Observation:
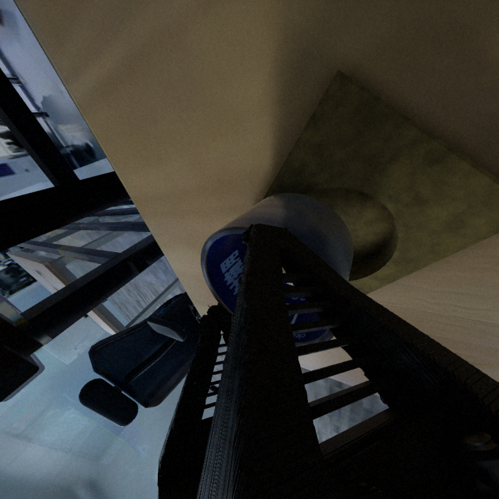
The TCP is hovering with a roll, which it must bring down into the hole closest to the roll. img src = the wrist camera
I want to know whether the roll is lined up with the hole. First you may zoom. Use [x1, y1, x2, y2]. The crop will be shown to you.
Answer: [180, 100, 480, 400]
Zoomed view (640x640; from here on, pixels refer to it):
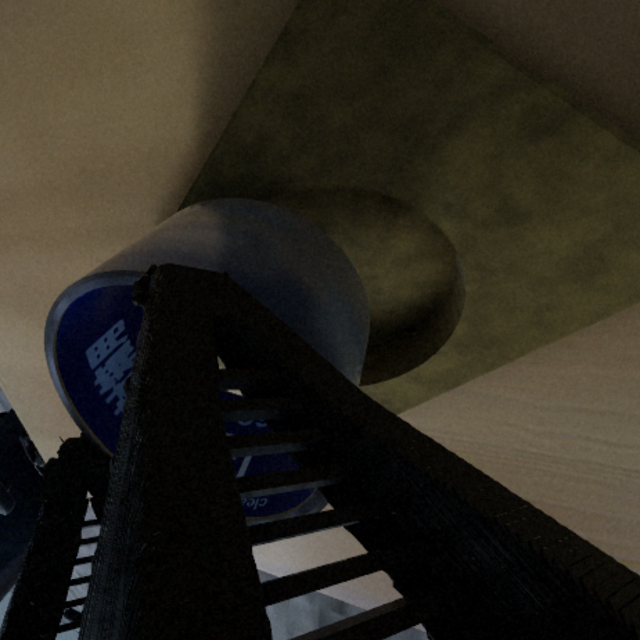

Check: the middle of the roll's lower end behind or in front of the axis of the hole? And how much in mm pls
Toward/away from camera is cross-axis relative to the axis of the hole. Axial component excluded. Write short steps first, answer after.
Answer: Leading end at x=236, y=315, hole at x=317, y=301
Gap along the axis ≈ 18.6 mm
Pushed straight in, it lands at x=249, y=288
Its miss has a component of 7.8 px away from the viewer
Scale that way ≈ 2.24 px/mm
Offset = 7.8 / 2.24 = 3.5 mm
Final answer: 3.5 mm behind

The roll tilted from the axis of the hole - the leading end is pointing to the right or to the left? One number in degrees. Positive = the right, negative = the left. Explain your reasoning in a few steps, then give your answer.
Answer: Leading end at x=236, y=315
10 mm back along its center line: x=225, y=329
If it were straight, that would be at x=228, y=331
The difference has a component of 2.6 px to the left
At about 2.98 px/mm, that's 2.6 / 2.98 = 0.9 mm
Its rear end leans asin(0.9 / 10) = 5° that way, so its leading end points to the right
Final answer: 5

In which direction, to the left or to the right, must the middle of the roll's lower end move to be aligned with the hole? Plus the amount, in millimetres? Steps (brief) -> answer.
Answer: Leading end at x=236, y=315, hole at x=317, y=301
Gap along the axis ≈ 18.6 mm
Pushed straight in, it lands at x=249, y=288
Its miss has a component of 68.8 px to the left
Scale that way ≈ 2.75 px/mm
Offset = 68.8 / 2.75 = 25.0 mm
Final answer: 25.0 mm right

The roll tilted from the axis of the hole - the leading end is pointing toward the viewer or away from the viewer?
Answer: Away

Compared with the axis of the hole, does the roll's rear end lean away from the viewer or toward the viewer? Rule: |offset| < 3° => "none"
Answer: none

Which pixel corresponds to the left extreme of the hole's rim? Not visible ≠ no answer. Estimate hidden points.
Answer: x=209, y=268

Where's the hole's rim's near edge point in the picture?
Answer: x=367, y=189

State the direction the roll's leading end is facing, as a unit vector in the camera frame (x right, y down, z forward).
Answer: [0.51, -0.51, 0.70]

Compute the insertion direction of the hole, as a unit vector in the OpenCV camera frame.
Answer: [0.44, -0.56, 0.70]

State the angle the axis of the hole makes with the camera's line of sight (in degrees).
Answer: 33
